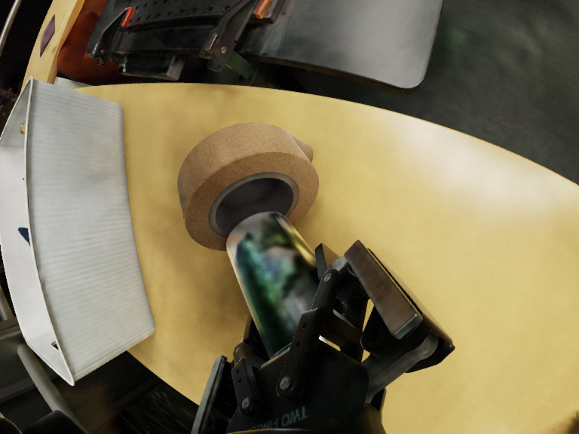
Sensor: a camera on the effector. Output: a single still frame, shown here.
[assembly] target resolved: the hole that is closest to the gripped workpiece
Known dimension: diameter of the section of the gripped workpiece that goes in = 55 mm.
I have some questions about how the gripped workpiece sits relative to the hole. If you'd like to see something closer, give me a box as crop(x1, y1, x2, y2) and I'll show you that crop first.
crop(120, 140, 370, 390)
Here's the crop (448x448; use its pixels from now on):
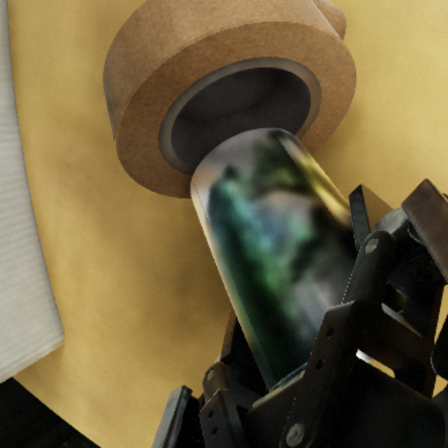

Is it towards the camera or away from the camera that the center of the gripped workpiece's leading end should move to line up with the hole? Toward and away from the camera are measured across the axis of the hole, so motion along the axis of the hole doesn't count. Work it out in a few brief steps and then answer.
Leading end at (244, 166), hole at (243, 124)
Gap along the axis ≈ 1.9 mm
Pushed straight in, it lands at (242, 163)
Its miss has a component of 35.3 px away from the camera
Scale that way ≈ 1.41 px/mm
Offset = 35.3 / 1.41 = 25.0 mm
=> towards
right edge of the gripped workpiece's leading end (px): (294, 140)
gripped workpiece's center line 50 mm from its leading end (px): (298, 264)
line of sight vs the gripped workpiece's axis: 57°
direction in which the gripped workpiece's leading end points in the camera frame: [-0.47, -0.70, 0.54]
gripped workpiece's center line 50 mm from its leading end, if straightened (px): (290, 268)
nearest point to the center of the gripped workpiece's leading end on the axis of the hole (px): (244, 127)
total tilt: 4°
